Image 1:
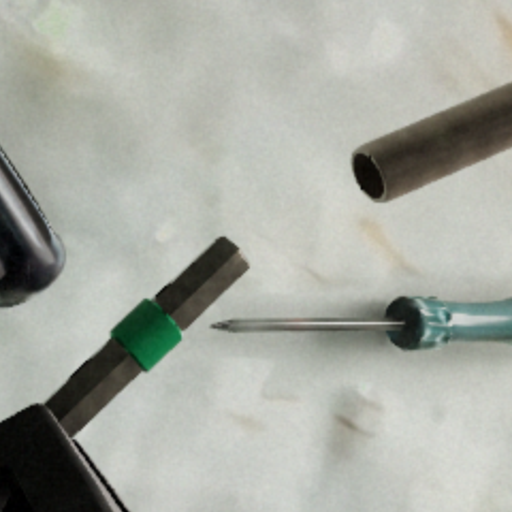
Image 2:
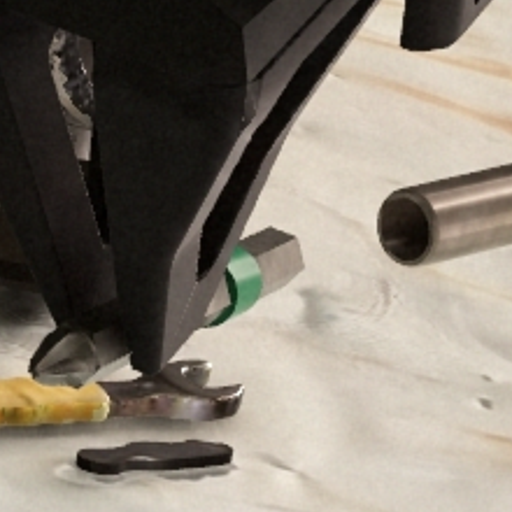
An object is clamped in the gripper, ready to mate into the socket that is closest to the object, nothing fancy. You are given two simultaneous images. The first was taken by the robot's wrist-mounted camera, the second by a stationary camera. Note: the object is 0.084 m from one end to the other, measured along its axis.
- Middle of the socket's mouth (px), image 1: (368, 176)
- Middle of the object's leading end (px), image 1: (235, 250)
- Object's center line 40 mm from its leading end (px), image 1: (81, 396)
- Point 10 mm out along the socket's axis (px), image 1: (324, 194)
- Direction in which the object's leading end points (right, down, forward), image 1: [0.74, -0.66, 0.15]
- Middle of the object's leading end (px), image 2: (279, 255)
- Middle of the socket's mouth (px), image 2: (405, 229)
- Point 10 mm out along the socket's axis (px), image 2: (361, 239)
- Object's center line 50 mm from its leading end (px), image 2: (140, 322)
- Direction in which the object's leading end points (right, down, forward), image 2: [0.37, -0.19, 0.91]
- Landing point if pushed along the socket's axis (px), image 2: (418, 222)
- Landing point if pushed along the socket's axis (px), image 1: (376, 189)
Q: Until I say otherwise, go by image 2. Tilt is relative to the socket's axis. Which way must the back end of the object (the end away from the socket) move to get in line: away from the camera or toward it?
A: Away from the camera
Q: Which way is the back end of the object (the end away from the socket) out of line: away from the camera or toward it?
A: Toward it
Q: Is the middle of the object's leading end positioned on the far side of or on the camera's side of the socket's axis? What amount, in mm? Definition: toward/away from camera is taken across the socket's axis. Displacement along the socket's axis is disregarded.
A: Camera's side, 3.0 mm
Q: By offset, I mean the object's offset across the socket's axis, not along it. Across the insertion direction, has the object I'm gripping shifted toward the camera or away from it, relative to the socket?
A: It has shifted toward the camera.
